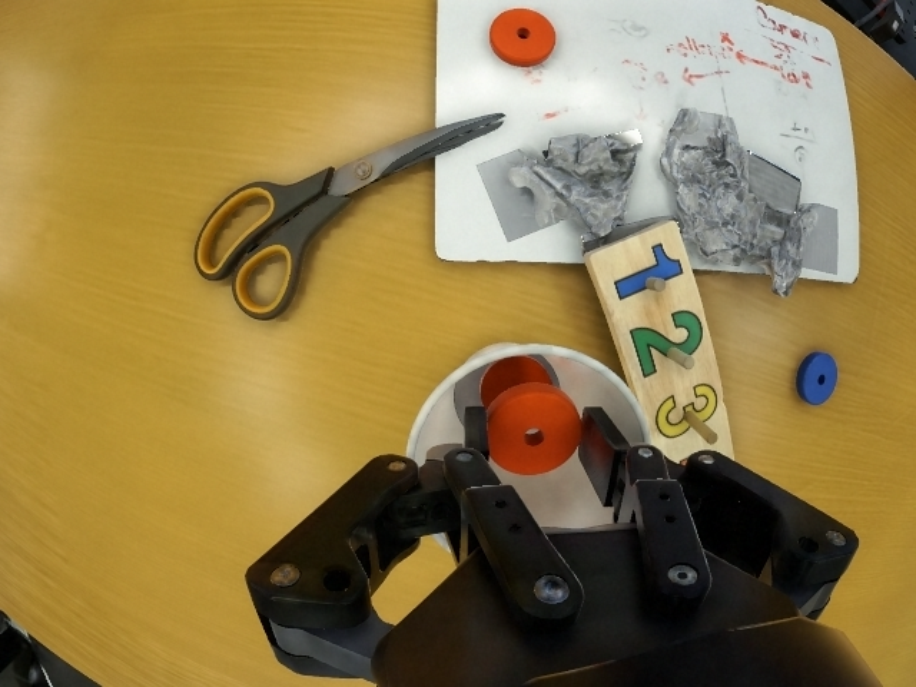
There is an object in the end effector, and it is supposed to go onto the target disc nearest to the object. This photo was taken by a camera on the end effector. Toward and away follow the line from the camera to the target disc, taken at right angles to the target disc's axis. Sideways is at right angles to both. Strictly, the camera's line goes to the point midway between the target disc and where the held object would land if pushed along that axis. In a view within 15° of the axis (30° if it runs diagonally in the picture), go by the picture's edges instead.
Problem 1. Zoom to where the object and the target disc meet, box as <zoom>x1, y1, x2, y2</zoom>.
<zoom>410, 320, 620, 530</zoom>
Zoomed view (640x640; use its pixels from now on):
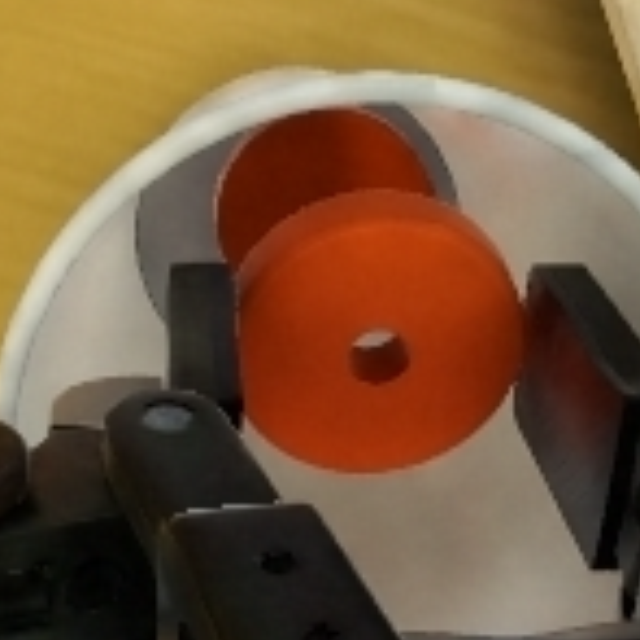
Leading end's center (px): (368, 316)
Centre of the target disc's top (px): (327, 221)
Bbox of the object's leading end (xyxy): [223, 184, 509, 434]
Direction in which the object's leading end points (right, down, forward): [0.01, -0.36, 0.93]
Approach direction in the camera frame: [0.02, -0.15, 0.99]
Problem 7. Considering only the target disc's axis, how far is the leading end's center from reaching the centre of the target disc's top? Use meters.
Unclear from this far: about 0.0440 to 0.0680 m. A closer look would help.
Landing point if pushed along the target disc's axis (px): (324, 208)
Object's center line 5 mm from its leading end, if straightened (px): (374, 329)
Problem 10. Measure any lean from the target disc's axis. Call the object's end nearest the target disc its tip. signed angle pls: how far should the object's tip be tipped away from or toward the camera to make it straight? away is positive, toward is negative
+11°
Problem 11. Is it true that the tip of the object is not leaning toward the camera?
No
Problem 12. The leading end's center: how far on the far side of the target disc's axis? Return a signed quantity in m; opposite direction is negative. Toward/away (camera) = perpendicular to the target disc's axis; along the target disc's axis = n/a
-0.0021
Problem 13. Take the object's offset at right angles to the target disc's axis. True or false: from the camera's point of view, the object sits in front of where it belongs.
True
